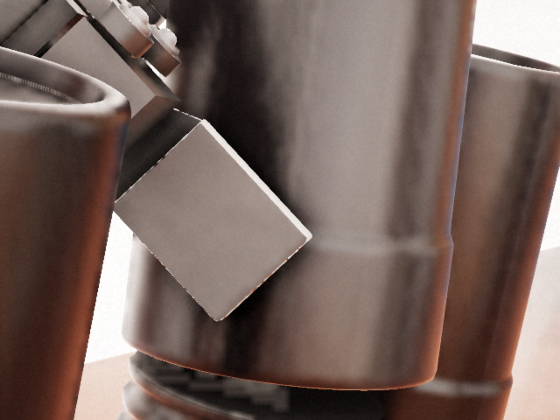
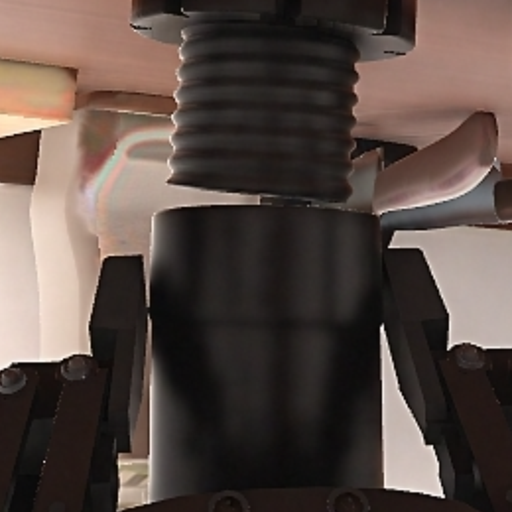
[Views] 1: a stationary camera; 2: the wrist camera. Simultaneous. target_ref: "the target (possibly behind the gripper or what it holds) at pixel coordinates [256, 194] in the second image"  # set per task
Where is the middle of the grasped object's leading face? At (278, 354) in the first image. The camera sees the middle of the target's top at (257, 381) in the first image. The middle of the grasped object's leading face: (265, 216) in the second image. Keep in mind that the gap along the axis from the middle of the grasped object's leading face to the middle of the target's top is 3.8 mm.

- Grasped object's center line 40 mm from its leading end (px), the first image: (315, 63)
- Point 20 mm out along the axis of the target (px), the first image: (289, 240)
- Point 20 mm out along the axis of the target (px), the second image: (247, 304)
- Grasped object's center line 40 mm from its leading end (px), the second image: (265, 447)
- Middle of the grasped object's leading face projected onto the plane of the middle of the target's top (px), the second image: (266, 195)
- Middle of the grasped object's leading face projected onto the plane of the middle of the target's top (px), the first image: (272, 380)
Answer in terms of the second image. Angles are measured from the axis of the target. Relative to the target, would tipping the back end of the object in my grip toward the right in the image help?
No
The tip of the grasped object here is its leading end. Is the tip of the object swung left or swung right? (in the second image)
It's swung left.
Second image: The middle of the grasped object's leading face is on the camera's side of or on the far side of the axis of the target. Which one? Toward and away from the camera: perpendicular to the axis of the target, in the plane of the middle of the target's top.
Far side
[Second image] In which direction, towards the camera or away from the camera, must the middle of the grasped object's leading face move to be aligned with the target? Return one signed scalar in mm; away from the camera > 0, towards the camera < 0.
-1.8
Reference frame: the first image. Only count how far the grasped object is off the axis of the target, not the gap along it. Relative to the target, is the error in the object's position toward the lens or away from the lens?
Away from the lens
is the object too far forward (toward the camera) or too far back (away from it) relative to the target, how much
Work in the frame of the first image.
too far back, 1.9 mm
